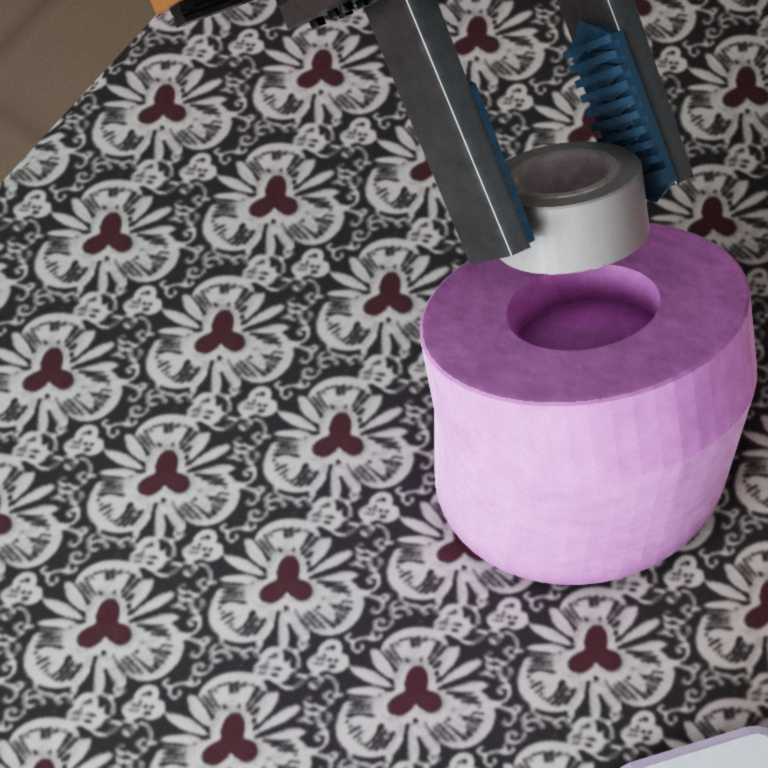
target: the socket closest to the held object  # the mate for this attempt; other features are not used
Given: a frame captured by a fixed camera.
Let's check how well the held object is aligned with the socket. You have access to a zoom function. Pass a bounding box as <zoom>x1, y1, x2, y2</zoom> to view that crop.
<zoom>430, 120, 690, 380</zoom>
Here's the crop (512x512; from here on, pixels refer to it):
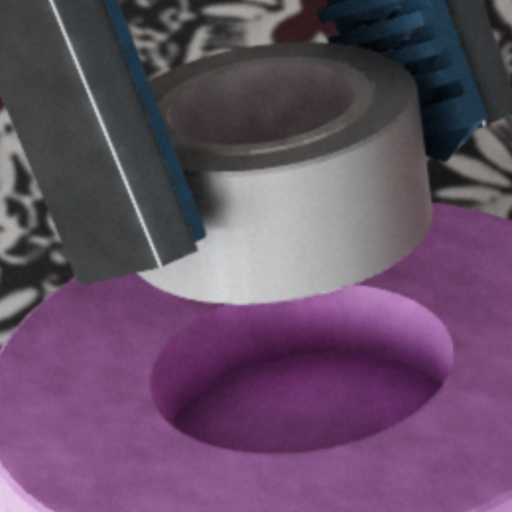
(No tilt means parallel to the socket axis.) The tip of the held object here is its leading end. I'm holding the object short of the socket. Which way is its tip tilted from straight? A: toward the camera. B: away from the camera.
A
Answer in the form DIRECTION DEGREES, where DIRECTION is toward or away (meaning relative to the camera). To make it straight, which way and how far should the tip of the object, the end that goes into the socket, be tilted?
away 5.6
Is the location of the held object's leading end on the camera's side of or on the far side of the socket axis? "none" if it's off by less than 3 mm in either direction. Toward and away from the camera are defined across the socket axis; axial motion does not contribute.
none
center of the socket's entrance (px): [300, 366]
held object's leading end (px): [280, 234]
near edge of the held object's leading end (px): [290, 302]
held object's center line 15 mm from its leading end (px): [265, 130]
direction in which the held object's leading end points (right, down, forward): [0.17, 0.86, 0.48]
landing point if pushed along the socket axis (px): [298, 358]
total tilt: 5.6°
